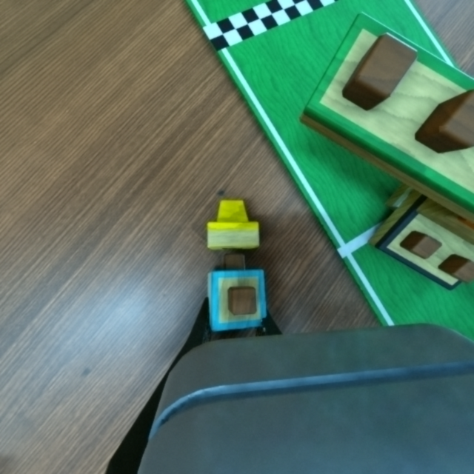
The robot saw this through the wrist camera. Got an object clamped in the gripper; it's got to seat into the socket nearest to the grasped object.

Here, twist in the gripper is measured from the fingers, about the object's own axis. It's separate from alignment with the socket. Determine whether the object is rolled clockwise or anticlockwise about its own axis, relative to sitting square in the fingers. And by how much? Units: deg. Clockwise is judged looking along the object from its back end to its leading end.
9 degrees clockwise
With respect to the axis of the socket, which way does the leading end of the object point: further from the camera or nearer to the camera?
further
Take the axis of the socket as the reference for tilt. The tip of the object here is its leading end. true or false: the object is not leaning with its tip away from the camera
false
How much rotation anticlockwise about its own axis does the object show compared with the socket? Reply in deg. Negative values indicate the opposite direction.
-9
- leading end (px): (232, 254)
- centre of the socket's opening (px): (232, 248)
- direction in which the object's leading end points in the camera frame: [-0.03, -0.98, 0.21]
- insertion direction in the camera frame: [-0.02, -1.00, 0.10]
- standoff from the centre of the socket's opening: 4 mm
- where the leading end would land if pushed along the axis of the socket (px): (232, 248)
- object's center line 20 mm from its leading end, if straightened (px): (233, 284)
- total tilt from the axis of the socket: 7 degrees
